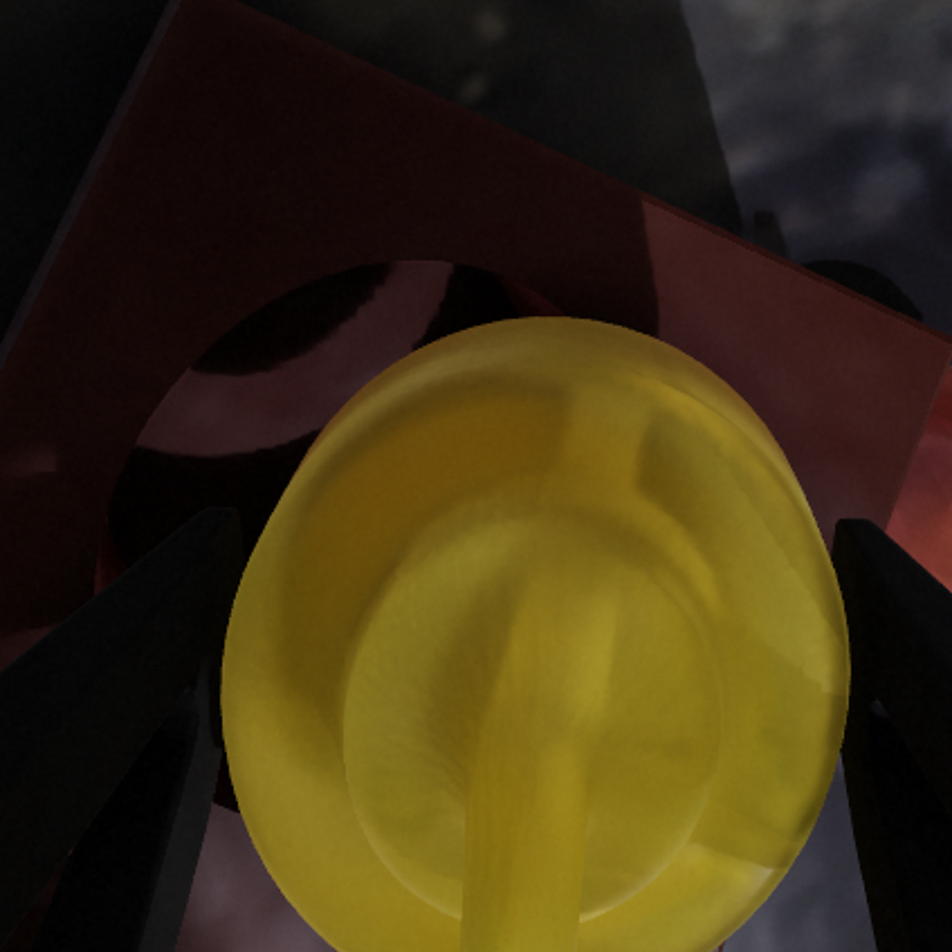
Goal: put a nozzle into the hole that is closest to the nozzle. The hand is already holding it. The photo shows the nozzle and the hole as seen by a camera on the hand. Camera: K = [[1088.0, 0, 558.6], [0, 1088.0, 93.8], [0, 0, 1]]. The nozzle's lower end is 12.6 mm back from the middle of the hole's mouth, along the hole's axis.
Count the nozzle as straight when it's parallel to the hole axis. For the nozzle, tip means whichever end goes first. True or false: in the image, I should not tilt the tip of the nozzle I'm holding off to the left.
False
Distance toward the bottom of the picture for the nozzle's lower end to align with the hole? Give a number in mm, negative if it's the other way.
-2.4
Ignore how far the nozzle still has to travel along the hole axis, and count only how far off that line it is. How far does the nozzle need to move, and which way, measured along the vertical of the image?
2.4 mm toward the top
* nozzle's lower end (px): (539, 600)
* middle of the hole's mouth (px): (390, 541)
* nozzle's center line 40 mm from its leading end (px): (522, 922)
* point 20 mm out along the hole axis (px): (442, 641)
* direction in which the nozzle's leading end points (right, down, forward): [0.01, -0.02, 1.00]
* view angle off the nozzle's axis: 26 degrees
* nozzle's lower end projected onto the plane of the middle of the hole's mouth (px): (498, 544)
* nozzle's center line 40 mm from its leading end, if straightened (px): (763, 908)
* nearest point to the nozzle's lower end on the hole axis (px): (420, 600)
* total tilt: 22 degrees
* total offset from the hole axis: 12.1 mm
